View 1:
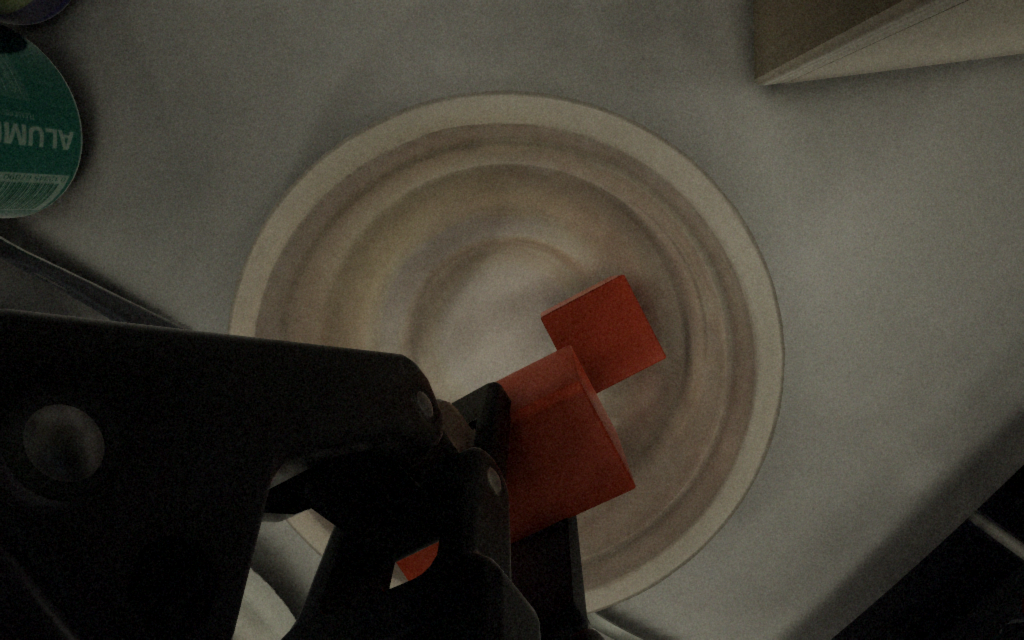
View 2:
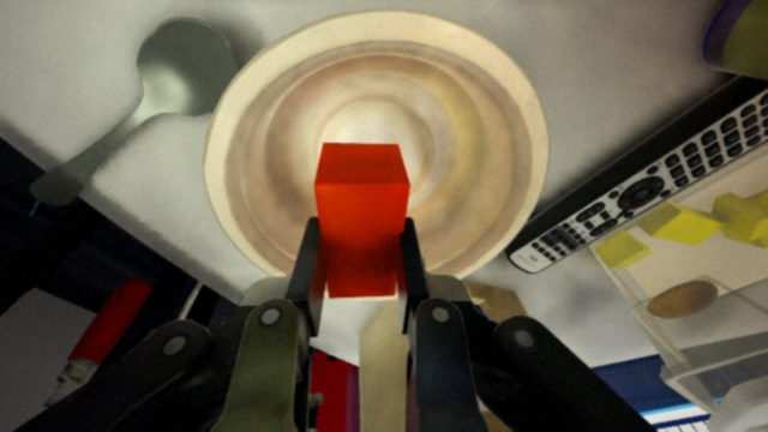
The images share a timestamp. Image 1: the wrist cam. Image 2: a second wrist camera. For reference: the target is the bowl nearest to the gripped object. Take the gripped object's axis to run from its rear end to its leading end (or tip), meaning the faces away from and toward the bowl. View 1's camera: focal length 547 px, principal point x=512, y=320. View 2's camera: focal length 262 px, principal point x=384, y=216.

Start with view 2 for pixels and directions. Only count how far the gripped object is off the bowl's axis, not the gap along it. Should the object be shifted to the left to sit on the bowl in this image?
No
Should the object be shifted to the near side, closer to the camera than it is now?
No
